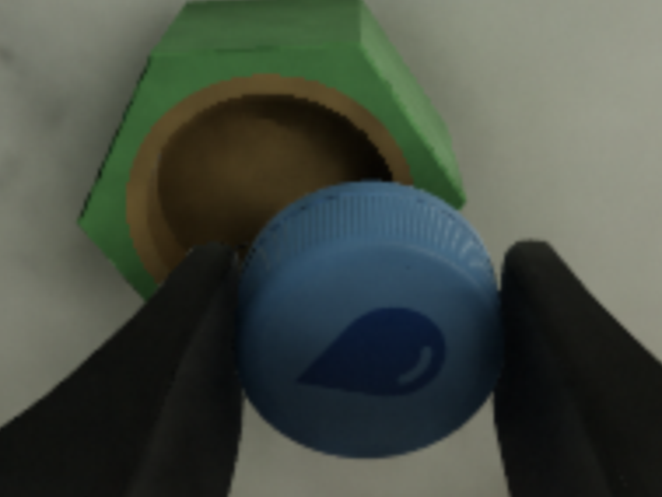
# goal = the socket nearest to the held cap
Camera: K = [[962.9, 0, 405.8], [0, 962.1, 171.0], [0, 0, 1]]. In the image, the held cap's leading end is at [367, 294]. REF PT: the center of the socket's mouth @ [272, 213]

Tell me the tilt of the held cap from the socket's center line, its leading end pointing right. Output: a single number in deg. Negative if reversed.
-1
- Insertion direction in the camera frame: [-0.05, -0.39, 0.92]
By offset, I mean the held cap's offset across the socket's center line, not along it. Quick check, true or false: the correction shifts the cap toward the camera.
True
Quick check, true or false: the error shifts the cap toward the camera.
False
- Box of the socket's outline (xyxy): [146, 94, 397, 320]
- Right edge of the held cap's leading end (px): [493, 299]
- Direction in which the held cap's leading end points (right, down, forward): [-0.06, -0.43, 0.90]
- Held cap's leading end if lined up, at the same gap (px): [267, 245]
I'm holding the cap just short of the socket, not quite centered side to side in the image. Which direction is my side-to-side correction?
Leftward.
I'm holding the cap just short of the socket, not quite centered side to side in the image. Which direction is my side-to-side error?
Rightward.
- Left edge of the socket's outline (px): [145, 205]
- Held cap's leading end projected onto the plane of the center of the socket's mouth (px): [366, 260]
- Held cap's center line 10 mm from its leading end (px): [370, 341]
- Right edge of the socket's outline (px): [397, 220]
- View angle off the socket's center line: 25°
